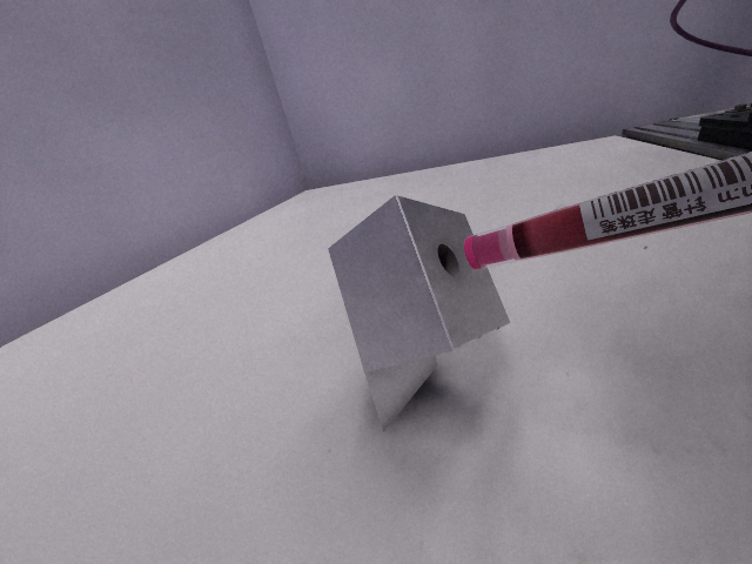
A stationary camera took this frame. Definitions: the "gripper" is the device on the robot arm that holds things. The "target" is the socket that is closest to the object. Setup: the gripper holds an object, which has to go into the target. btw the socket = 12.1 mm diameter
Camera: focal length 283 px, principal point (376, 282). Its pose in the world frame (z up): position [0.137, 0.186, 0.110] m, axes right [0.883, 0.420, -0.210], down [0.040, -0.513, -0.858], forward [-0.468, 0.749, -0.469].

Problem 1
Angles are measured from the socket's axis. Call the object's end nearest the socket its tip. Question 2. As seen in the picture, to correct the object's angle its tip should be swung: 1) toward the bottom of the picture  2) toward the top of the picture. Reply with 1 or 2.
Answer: 1
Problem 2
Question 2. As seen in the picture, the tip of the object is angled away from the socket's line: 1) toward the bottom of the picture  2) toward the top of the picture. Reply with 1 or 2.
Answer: 2
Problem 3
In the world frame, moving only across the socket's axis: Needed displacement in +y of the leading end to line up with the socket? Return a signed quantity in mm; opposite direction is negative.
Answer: 9.0
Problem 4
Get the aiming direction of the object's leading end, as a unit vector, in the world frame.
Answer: [-0.95, 0.06, -0.29]
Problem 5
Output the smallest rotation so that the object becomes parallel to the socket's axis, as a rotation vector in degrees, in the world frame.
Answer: [-1, -12, 2]
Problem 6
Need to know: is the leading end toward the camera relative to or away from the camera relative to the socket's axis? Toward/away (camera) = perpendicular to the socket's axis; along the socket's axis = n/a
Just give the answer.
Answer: toward
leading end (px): (470, 253)
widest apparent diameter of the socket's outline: 36 px
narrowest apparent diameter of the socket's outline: 16 px
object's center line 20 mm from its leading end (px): (549, 233)
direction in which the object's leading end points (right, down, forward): [-0.76, 0.18, 0.63]
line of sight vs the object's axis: 70.2°
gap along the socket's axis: 11.1 mm
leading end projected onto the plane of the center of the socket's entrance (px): (438, 269)
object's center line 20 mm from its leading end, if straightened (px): (543, 218)
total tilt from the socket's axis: 11.9°
